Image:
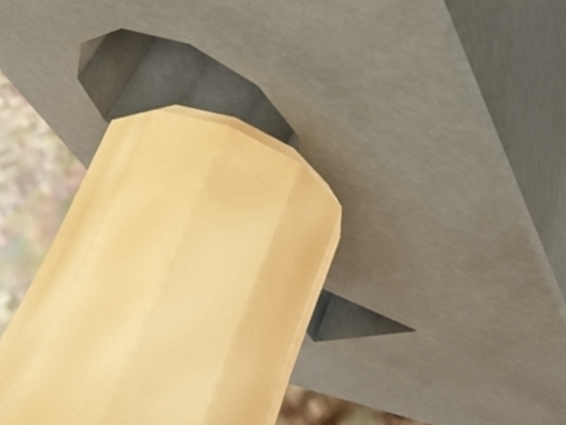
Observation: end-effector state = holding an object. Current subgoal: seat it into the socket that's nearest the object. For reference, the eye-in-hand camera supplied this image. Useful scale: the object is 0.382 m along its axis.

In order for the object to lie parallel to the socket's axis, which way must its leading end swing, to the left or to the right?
Right
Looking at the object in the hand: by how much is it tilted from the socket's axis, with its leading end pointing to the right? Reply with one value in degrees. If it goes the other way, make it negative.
-4
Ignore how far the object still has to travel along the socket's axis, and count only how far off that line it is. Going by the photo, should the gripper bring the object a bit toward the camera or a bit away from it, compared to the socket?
A bit away from the camera, 5.0 mm.
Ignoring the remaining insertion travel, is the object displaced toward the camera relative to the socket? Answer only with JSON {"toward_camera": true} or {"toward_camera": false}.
{"toward_camera": true}
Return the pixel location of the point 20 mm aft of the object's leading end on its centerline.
[167, 312]
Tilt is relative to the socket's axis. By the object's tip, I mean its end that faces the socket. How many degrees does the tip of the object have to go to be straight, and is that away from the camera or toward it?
2°, away from the camera
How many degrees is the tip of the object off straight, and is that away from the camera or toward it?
2°, toward the camera
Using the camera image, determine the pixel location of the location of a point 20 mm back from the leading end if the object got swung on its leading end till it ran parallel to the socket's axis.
[158, 305]
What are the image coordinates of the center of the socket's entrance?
[185, 116]
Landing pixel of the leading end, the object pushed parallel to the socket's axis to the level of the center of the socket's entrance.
[247, 131]
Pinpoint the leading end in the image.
[228, 167]
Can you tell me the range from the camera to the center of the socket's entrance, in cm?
12.1 cm
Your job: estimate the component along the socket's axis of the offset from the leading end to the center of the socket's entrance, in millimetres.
6.1
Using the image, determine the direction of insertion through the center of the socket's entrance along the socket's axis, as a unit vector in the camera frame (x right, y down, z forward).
[0.42, -0.72, 0.55]
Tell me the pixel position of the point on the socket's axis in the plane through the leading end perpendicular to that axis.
[165, 151]
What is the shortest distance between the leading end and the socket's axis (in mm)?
9.7
